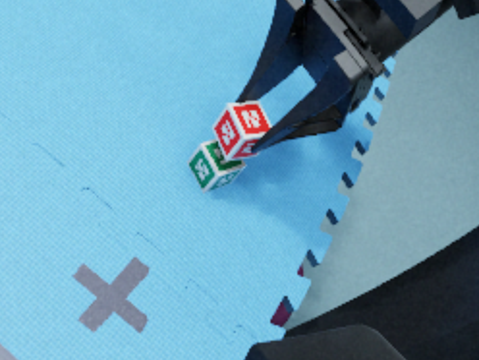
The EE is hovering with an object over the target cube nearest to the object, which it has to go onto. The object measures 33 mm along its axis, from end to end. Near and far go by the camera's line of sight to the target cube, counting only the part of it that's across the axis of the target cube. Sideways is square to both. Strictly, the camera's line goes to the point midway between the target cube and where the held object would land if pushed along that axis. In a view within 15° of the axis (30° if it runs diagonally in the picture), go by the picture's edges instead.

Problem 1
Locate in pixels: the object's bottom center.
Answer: (234, 141)
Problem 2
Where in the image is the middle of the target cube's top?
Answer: (223, 154)
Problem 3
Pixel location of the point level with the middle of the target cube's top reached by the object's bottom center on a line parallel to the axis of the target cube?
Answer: (225, 153)
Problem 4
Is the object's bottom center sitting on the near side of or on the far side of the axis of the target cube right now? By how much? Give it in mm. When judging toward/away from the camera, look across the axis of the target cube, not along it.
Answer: Can't tell exactly from this view: probably between 5.0 mm to the near side and 5.0 mm to the far side. A closer look or another angle would help.
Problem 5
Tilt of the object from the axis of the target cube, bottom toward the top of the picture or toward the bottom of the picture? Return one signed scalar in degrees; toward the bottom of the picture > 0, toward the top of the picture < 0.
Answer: 1
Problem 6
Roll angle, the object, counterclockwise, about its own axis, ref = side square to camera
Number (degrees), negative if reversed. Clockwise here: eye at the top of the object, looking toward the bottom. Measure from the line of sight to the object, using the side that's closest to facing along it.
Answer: -33
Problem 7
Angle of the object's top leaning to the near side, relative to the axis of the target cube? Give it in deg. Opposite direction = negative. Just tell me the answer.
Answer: 0
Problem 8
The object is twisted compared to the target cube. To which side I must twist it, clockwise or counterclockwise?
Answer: Counterclockwise
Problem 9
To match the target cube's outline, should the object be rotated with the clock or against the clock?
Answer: against
